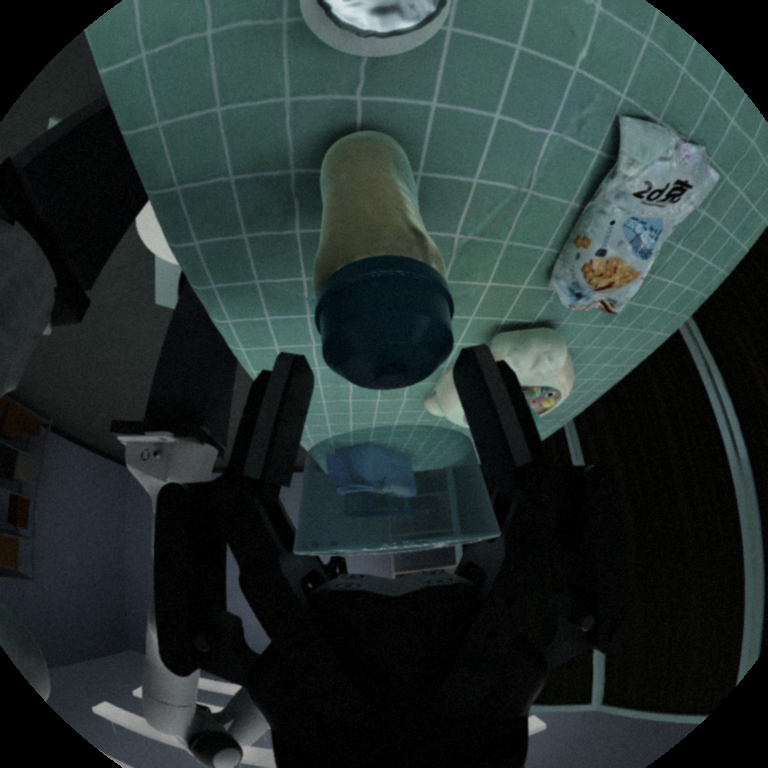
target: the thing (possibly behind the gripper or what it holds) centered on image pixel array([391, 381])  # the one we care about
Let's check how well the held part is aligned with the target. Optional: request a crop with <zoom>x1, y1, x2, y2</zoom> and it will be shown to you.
<zoom>250, 360, 550, 660</zoom>
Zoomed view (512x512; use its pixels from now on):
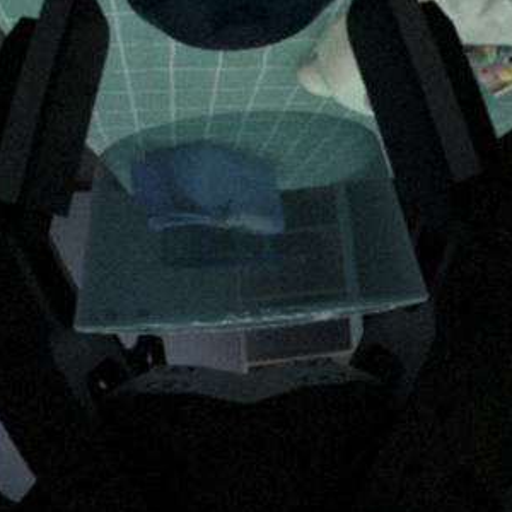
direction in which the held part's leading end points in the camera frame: [-0.07, -0.85, 0.52]
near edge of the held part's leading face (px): (231, 112)
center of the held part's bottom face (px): (238, 168)
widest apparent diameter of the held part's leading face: 286 px
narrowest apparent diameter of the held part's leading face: 90 px

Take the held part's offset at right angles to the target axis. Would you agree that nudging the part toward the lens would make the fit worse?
No

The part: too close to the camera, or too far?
Too far

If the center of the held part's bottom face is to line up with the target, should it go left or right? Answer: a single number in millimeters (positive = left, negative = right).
-2.5

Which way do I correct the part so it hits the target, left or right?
right

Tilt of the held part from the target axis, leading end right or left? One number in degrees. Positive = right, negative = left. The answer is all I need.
0
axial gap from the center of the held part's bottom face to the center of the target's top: 23.4 mm
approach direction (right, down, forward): [-0.08, -0.89, 0.45]
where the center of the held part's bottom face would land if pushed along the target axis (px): (228, 44)
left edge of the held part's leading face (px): (99, 178)
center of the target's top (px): (241, 36)

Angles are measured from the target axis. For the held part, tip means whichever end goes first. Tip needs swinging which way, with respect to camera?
Toward the camera.

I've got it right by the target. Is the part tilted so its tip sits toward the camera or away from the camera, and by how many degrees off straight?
Tip away from the camera, 4°
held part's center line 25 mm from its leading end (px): (251, 317)
